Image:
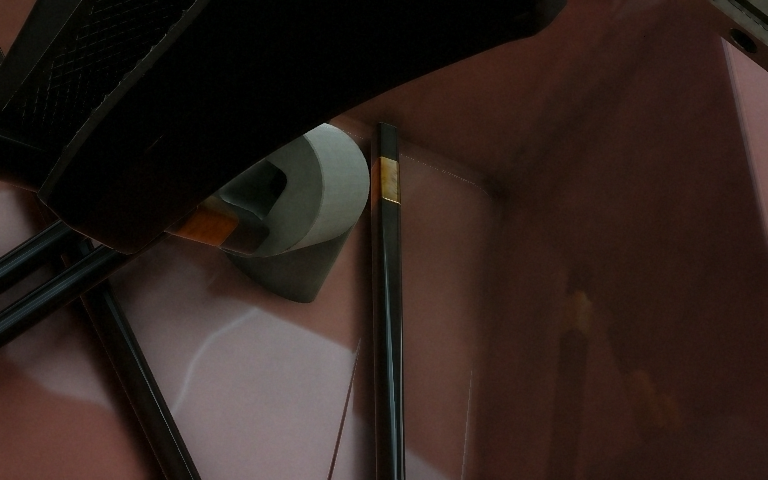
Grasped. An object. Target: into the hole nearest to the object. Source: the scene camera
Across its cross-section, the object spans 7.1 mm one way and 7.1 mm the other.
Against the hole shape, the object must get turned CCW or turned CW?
CCW

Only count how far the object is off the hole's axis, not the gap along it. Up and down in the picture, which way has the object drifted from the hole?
Down

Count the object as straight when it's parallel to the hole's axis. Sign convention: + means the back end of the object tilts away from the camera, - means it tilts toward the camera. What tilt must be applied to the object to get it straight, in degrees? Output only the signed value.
-2

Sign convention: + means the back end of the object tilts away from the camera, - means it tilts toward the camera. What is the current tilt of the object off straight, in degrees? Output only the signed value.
+2

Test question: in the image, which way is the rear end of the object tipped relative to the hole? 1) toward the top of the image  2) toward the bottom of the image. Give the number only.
1

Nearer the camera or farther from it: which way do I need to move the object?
Nearer the camera.
